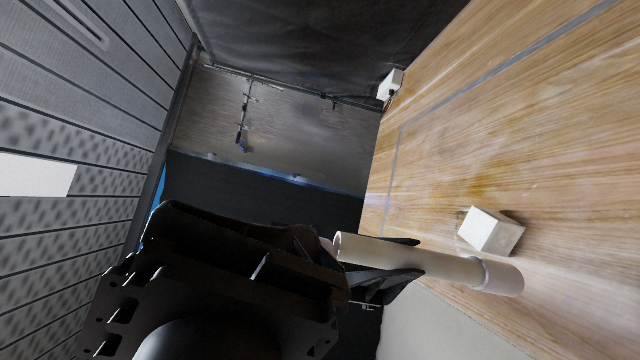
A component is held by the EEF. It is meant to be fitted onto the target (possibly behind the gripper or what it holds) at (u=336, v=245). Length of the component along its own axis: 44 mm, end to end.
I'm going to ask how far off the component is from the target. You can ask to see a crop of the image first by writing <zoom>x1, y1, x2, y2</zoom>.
<zoom>290, 200, 390, 300</zoom>
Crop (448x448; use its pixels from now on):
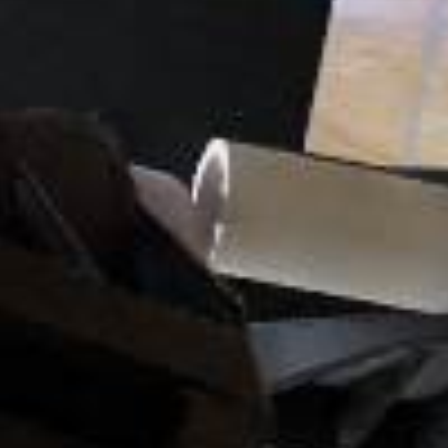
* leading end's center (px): [150, 257]
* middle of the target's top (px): [207, 202]
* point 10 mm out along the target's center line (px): [162, 193]
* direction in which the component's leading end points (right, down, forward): [0.78, 0.34, 0.52]
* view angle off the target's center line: 74°
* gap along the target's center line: 1.03 cm
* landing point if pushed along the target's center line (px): [198, 266]
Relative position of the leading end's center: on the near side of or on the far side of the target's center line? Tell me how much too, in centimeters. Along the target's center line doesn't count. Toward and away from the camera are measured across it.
Unclear from this view: probably between 0.60 cm to the near side and 0.80 cm to the far side. I'd look again from closer, or from another side.
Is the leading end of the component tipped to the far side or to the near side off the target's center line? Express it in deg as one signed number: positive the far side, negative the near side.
25
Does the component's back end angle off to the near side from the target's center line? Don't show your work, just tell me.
yes
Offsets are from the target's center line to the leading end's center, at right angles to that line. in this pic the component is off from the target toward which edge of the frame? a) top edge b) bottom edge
b
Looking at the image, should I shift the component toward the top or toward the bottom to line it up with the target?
Shift it toward the top of the image.
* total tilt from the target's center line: 25°
